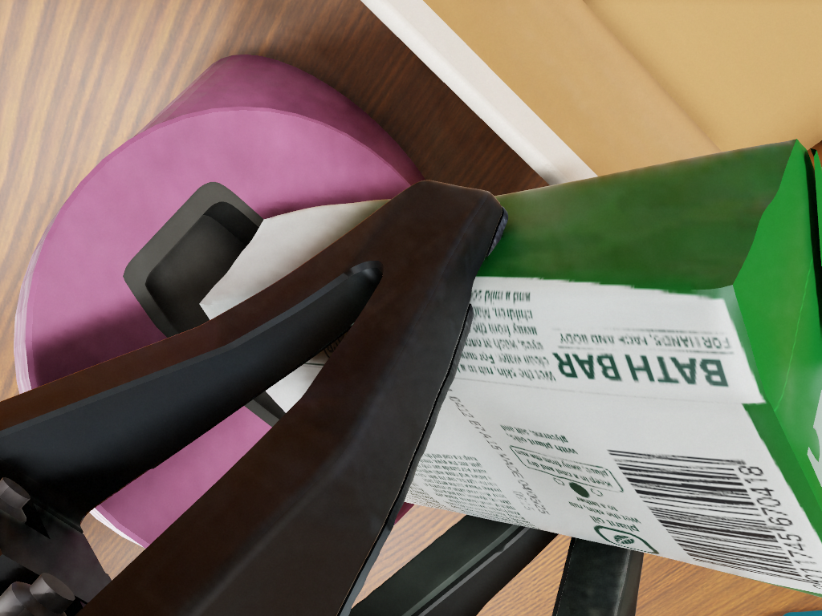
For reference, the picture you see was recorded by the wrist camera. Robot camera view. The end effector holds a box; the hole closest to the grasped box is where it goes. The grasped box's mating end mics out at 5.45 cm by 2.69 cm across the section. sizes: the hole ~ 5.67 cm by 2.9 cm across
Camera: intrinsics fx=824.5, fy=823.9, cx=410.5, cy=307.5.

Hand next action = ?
Swing the box's back end 8° up in the image and 13° towards the camera, pivoting on its leading end. Shift the box 7.2 mm up in the image and 4.0 mm away from the camera. Then slide it straight in.
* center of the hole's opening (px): (282, 334)
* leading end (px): (324, 364)
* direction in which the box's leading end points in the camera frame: [-0.72, 0.01, 0.70]
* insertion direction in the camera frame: [-0.53, 0.12, 0.84]
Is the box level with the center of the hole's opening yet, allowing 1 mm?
no
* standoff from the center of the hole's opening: 25.0 mm
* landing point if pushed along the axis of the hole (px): (271, 372)
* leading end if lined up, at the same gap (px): (337, 321)
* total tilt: 15°
